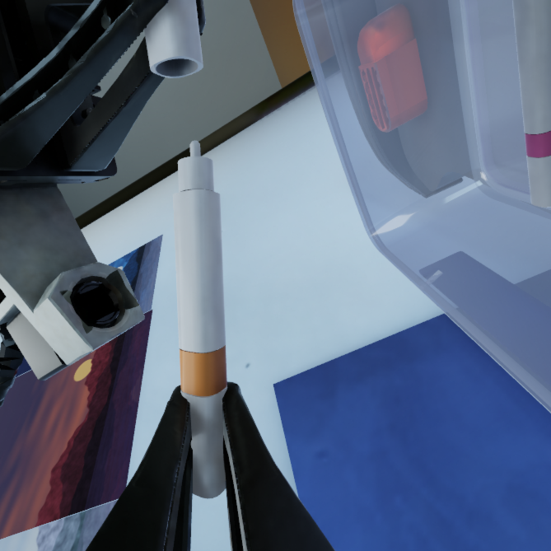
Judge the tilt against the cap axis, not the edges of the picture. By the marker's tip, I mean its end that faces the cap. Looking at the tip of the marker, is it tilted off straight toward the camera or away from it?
Away

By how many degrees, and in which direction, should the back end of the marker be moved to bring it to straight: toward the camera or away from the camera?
12°, away from the camera

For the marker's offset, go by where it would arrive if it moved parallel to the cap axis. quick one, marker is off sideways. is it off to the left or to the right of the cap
to the right

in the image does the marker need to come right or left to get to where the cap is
left

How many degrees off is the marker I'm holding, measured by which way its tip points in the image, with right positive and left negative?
5°

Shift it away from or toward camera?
Toward

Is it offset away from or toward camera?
Away
